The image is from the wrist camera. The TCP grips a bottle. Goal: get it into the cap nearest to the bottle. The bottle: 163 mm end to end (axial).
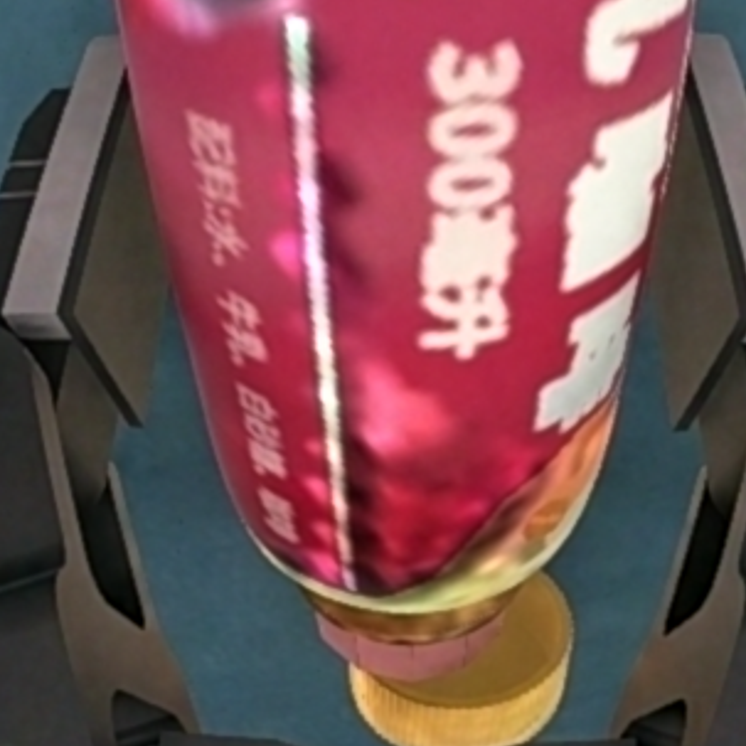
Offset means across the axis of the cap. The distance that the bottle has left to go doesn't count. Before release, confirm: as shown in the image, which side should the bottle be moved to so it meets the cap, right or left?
Right

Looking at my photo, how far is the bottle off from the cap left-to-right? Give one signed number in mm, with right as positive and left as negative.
-8 mm

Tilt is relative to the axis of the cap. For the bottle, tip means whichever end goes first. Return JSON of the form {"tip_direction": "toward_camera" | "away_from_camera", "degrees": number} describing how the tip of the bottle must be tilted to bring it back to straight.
{"tip_direction": "toward_camera", "degrees": 11}

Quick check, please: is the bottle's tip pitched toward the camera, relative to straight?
No

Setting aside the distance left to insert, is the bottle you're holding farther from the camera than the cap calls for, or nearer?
Farther

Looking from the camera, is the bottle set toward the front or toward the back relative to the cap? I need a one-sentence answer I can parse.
It is set toward the back.
